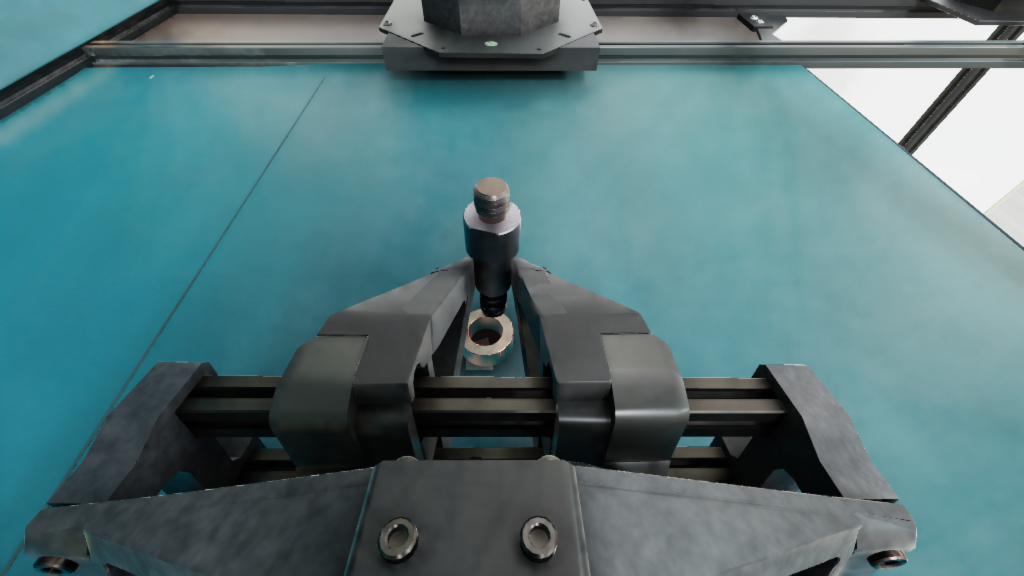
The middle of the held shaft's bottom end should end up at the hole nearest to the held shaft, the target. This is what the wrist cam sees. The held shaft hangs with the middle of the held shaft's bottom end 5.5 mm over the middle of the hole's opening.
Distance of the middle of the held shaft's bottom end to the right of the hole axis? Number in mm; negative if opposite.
4
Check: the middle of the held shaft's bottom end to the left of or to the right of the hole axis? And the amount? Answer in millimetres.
Right, 4 mm
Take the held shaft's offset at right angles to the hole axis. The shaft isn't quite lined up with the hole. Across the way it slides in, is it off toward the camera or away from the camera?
away
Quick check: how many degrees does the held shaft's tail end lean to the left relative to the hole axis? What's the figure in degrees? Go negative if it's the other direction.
-1
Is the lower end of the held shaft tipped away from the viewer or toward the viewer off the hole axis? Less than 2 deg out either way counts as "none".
none
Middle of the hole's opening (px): [485, 330]
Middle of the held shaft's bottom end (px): [493, 308]
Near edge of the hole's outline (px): [486, 345]
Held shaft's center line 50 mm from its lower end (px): [492, 226]
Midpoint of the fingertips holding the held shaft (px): [493, 266]
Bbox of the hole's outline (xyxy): [468, 316, 502, 345]
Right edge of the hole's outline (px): [502, 329]
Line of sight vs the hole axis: 33 deg
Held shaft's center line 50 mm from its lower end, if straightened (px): [490, 224]
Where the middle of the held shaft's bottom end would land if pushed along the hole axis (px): [494, 315]
